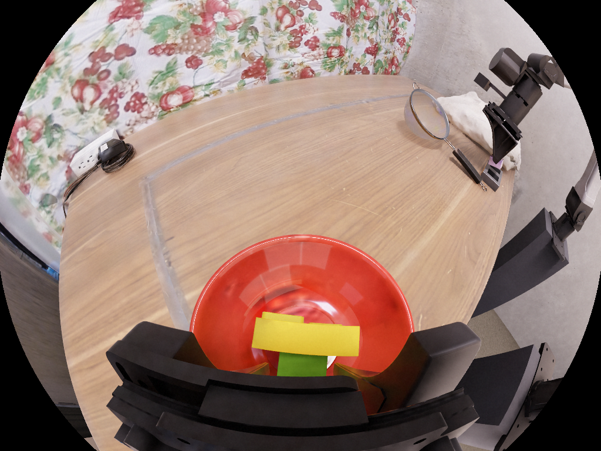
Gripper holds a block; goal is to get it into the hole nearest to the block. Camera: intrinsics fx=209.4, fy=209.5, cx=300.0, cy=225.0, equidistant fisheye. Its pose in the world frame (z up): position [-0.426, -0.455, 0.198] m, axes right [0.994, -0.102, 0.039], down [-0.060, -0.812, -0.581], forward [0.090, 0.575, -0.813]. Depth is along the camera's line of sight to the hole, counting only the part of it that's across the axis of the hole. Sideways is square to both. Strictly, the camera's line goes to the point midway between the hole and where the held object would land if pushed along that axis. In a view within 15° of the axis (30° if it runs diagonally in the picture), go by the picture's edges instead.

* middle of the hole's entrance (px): (493, 174)
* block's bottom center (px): (495, 165)
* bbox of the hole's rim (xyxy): [487, 168, 499, 182]
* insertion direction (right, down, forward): [-0.04, 0.58, 0.81]
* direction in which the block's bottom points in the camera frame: [0.12, 0.79, 0.60]
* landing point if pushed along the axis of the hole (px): (491, 171)

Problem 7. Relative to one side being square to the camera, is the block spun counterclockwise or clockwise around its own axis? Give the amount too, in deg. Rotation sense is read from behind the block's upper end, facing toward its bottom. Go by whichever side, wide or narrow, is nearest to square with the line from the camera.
Unclear from this view: somewhere between 26.0° clockwise and 9.0° counterclockwise. I'd look again from closer, or from another side.

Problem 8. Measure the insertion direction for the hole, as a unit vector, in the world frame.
[0.00, 0.00, -1.00]

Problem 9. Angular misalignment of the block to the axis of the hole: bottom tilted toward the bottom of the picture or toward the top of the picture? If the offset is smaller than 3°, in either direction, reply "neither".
down

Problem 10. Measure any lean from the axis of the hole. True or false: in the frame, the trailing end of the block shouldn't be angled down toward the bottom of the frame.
False

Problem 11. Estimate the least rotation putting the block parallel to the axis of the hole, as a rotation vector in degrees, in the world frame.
[18, 7, 0]

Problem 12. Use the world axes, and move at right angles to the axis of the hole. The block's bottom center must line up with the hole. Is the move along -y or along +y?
-y

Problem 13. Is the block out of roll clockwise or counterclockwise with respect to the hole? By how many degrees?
Can't tell exactly from this view: probably between 21.0° clockwise and 15.0° counterclockwise. I'd look again from closer, or from another side.

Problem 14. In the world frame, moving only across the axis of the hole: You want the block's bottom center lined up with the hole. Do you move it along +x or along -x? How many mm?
Hard to tell from this view: somewhere between 14.0 mm -x and 6.0 mm +x. I'd look again from closer, or from another side.

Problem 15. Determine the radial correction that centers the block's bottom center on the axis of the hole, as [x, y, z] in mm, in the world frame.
[-2.2, -11.6, 0.0]
